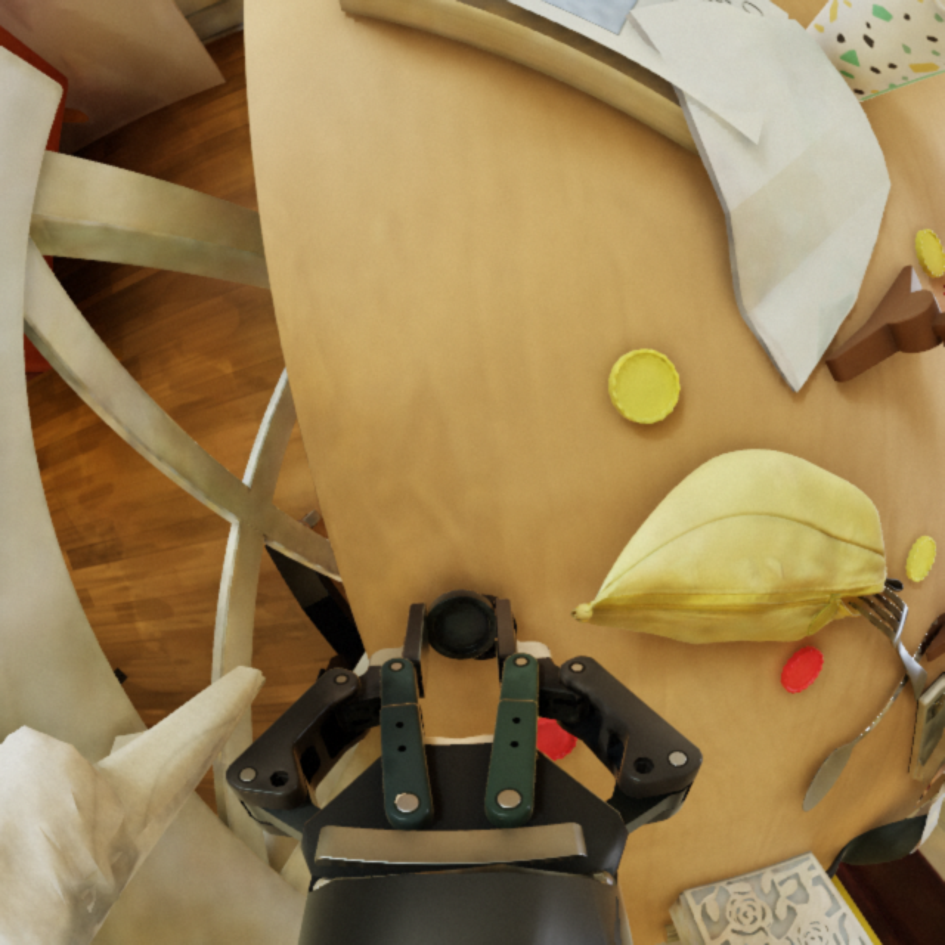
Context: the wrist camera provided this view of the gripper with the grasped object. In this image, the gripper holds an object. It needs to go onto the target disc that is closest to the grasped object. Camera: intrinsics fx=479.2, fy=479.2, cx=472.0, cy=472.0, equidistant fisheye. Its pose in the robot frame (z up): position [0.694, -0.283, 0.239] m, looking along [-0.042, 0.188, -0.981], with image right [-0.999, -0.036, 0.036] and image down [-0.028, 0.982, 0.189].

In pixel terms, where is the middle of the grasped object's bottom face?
[461, 621]
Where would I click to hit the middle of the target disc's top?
[482, 631]
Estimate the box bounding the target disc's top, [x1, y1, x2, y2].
[447, 601, 517, 660]
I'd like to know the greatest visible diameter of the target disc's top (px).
70
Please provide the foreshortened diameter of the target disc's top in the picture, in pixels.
59
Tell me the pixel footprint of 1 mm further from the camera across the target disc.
1.9
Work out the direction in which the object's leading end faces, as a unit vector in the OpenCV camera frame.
[-0.05, -0.19, 0.98]
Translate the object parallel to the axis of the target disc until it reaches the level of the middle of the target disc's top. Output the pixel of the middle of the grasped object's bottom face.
[461, 617]
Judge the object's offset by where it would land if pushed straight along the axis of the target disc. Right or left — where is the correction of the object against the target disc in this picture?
Right
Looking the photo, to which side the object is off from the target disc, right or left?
Left
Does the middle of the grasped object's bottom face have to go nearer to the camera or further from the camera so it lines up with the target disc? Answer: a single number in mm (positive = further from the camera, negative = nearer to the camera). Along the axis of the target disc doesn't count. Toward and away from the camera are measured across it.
8.0
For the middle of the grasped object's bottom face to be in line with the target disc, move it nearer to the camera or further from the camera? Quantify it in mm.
8.0 mm further
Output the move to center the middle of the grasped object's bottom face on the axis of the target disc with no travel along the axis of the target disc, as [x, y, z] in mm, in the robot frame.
[-9.7, 7.1, 0.0]
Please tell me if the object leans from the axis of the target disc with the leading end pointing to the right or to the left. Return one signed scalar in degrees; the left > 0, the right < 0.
1
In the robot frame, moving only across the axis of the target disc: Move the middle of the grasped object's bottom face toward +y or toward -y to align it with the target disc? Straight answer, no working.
+y
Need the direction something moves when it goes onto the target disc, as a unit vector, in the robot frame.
[0.00, 0.00, -1.00]
